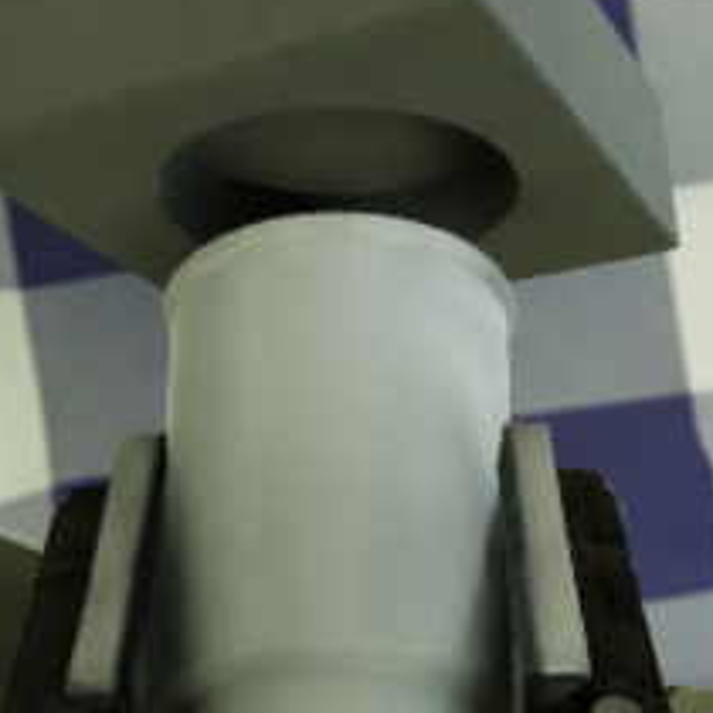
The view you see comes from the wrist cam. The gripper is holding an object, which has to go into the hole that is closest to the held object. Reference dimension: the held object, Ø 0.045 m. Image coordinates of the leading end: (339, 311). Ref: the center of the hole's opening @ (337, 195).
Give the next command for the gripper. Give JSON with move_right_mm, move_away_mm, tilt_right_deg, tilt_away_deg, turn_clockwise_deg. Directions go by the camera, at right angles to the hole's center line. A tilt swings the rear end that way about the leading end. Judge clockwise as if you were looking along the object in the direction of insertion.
{"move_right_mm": -0.2, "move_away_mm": -3.0, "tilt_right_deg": 0, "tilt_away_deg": 10, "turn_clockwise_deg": 0}
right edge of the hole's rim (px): (518, 195)
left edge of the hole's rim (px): (155, 195)
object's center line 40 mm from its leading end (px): (337, 628)
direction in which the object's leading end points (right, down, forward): [-0.01, -0.74, 0.67]
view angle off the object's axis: 59 degrees
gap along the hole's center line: 15.1 mm
